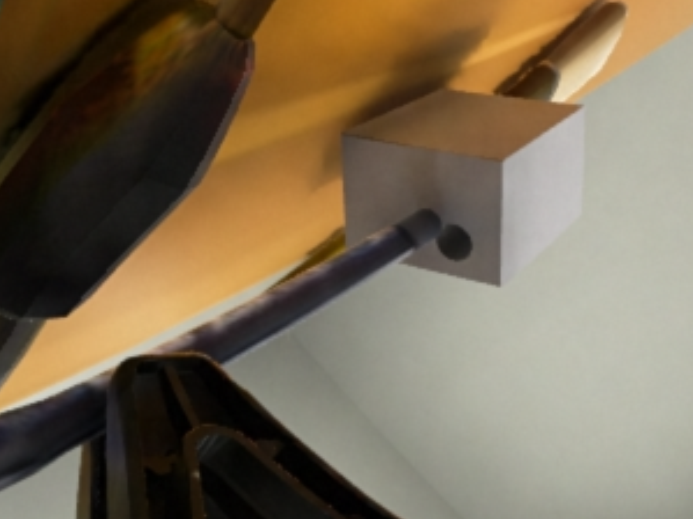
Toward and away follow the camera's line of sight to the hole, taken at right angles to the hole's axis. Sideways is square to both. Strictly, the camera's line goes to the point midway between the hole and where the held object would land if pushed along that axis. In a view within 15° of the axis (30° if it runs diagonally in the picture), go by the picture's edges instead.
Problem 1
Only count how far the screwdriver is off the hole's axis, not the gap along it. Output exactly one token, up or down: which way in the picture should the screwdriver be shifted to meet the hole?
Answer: down
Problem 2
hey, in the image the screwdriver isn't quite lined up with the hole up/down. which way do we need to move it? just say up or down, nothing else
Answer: down
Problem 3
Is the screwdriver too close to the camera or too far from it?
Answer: Too far
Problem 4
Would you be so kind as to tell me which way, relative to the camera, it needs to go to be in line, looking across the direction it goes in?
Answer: Toward the camera
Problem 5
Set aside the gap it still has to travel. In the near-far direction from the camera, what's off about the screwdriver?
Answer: It's too far from the camera.
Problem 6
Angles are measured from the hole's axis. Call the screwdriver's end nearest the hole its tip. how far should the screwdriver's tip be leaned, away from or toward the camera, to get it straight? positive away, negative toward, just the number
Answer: -7°
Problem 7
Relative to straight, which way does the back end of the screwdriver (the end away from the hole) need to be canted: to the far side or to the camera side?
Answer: Far side
